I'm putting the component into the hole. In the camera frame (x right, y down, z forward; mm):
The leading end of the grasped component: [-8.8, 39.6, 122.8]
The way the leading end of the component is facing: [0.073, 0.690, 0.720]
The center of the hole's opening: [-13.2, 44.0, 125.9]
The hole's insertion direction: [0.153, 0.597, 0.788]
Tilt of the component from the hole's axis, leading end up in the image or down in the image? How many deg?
down, 7°
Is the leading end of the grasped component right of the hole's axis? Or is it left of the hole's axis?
right
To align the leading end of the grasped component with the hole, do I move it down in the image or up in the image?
down
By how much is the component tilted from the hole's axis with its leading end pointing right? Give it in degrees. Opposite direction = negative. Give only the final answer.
-5
